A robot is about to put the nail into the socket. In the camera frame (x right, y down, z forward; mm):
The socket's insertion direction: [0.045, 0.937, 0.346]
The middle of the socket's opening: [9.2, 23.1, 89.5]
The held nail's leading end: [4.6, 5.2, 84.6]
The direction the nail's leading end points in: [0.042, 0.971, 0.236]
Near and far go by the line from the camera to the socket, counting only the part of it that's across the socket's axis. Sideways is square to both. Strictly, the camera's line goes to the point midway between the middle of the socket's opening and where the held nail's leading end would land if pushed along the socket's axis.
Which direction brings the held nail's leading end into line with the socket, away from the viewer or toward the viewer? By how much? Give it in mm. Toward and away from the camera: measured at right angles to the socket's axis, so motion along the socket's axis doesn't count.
Toward, 1 mm
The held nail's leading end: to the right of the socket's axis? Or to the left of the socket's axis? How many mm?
Left, 4 mm
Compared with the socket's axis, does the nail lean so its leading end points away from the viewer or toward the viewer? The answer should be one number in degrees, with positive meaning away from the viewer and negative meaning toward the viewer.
-7
